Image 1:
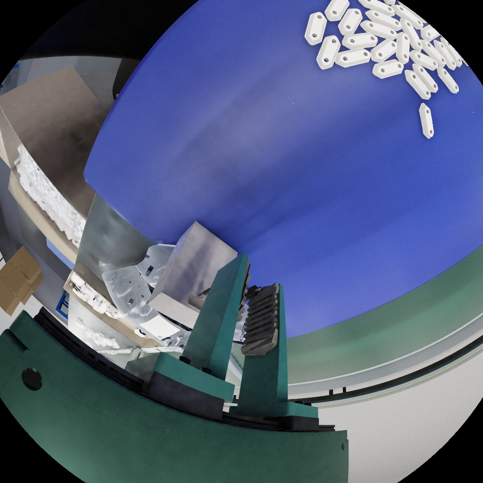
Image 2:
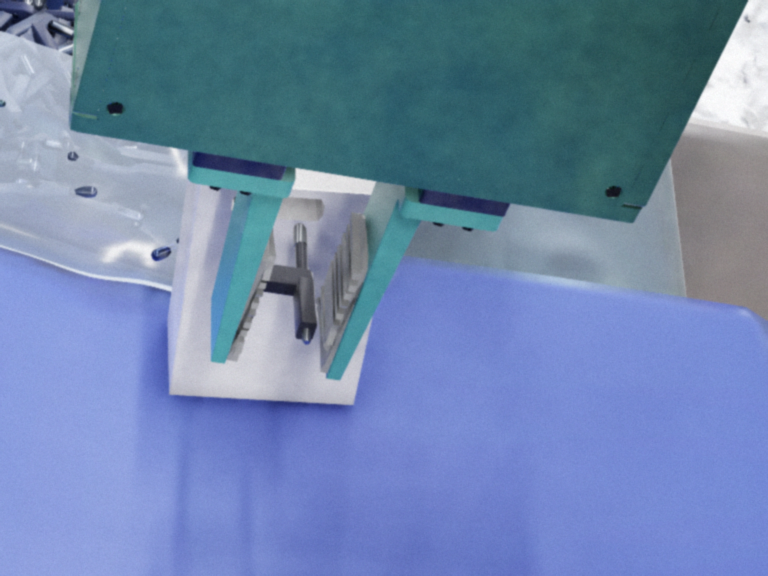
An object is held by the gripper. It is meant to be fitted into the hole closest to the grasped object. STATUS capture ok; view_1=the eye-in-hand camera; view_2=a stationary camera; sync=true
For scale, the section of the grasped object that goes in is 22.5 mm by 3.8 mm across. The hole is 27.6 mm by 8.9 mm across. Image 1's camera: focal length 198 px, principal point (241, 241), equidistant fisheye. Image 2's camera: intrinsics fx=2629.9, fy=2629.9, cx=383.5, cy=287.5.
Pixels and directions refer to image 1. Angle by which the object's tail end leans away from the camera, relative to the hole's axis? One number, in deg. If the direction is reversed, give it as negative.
0.6

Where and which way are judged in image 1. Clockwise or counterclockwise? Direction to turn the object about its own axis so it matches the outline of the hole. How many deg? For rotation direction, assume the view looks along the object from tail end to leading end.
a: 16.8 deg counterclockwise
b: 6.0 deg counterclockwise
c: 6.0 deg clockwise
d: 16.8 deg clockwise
b

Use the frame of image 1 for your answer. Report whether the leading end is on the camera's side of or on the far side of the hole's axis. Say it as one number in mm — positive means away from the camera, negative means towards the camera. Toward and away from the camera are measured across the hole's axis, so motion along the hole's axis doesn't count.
3.9

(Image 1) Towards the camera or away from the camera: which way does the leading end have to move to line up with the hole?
Towards
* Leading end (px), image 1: (207, 303)
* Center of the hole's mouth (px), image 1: (202, 305)
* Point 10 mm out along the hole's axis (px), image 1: (209, 302)
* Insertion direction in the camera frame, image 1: [-0.67, 0.51, 0.54]
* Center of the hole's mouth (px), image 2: (277, 207)
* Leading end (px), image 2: (268, 221)
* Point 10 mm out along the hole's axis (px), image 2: (279, 230)
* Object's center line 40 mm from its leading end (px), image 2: (273, 315)
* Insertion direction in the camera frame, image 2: [-0.08, -0.69, 0.72]
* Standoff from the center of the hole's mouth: 2.8 mm
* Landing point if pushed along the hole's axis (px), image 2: (268, 214)
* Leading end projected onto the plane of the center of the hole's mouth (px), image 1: (206, 304)
